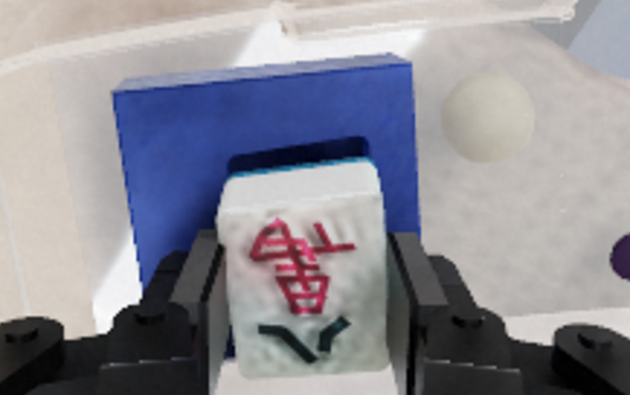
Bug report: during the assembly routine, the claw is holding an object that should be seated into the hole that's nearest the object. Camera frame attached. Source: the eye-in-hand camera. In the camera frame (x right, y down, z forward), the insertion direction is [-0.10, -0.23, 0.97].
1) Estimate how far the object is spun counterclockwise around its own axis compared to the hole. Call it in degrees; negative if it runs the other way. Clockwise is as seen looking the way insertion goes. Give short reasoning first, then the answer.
Across its leading end, its midline runs from (235, 252) to (379, 241)
Matched to the hole, that would run from (235, 251) to (379, 241)
So it's rolled about 0°
=> 0
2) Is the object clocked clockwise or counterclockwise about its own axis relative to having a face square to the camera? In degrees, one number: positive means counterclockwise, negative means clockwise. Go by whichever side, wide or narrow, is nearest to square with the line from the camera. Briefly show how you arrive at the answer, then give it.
Across its leading end, its midline runs from (235, 252) to (379, 241)
Square to the camera, that would run from (234, 246) to (379, 246)
So it's rolled about 5° counterclockwise
=> 5
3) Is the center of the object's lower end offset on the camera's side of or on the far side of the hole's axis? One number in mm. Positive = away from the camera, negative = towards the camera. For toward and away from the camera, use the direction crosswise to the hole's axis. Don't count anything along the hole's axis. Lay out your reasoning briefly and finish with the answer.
Leading end at (307, 246), hole at (305, 231)
Gap along the axis ≈ 9.0 mm
Pushed straight in, it lands at (303, 232)
Its miss has a component of 0.9 px away from the camera
Scale that way ≈ 3.82 px/mm
Offset = 0.9 / 3.82 = 0.2 mm
=> 0.2
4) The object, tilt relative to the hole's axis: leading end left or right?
right
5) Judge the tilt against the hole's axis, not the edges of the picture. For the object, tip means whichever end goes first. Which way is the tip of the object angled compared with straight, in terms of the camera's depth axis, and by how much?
Toward the camera, 7°
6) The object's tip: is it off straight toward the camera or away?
Toward, by 7°.
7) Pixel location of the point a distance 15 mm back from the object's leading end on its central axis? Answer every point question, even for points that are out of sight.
(307, 283)
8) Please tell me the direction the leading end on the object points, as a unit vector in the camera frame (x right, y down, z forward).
[0.00, -0.37, 0.93]
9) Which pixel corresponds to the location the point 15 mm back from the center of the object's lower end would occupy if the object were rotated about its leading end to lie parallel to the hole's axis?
(314, 273)
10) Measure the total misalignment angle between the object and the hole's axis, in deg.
11 degrees
